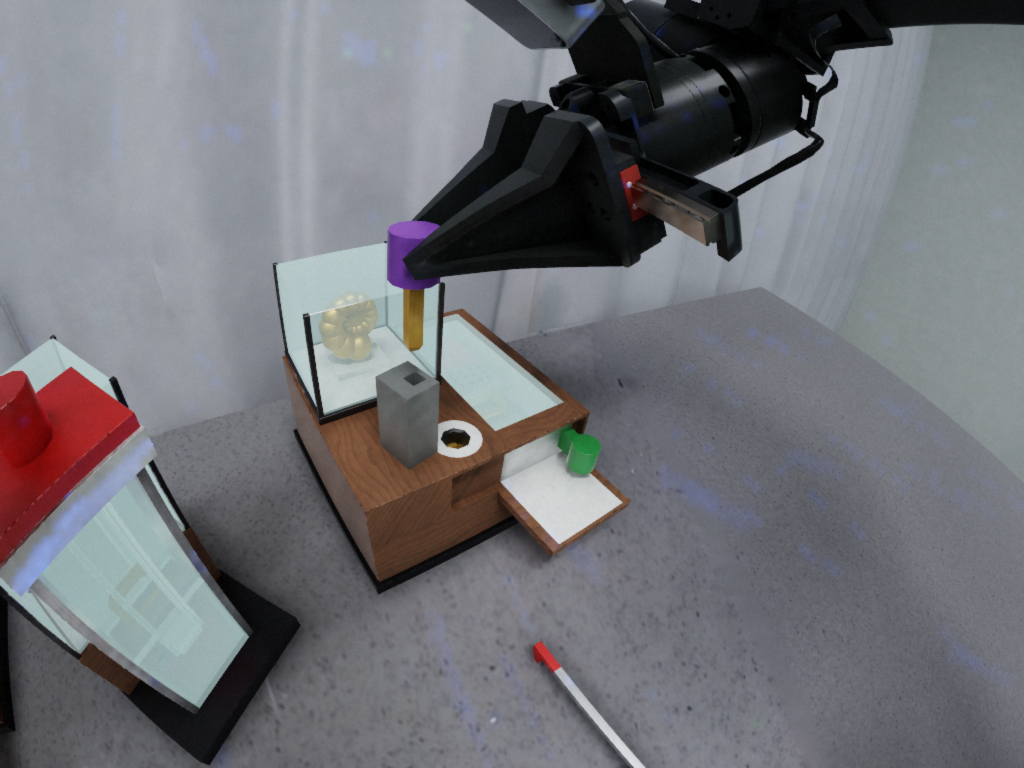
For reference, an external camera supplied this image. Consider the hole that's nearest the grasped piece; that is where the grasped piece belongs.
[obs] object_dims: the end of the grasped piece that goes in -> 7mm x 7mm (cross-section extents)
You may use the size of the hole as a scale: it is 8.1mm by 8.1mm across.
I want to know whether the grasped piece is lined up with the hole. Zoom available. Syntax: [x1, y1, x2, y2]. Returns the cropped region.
[350, 280, 470, 400]
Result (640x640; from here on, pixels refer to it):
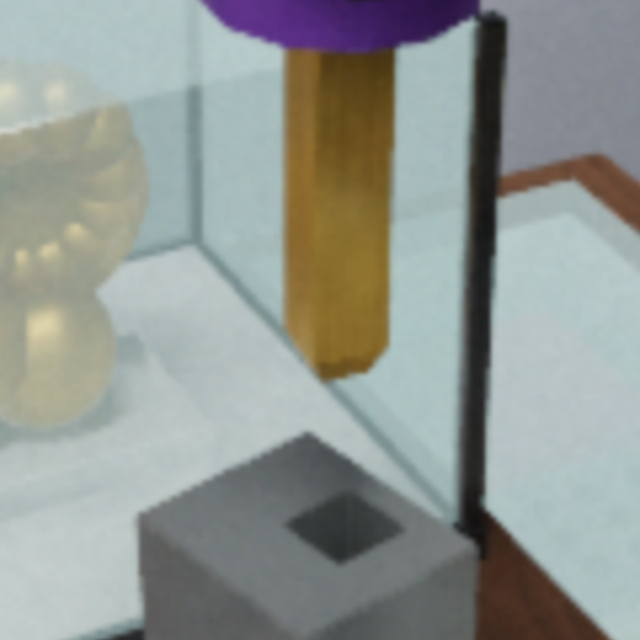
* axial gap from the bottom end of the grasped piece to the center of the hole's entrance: 17.0 mm
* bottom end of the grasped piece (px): (336, 366)
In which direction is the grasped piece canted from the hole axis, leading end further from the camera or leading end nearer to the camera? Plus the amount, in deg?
0 deg
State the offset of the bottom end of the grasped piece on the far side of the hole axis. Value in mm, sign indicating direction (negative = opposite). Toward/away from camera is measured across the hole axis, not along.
0.2
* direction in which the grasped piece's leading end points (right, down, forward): [-0.12, 0.79, 0.59]
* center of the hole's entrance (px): (344, 526)
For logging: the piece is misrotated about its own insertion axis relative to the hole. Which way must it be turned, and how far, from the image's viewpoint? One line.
counterclockwise 17 degrees
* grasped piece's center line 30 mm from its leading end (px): (340, 49)
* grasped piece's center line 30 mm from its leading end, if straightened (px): (340, 49)
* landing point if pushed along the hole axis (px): (336, 525)
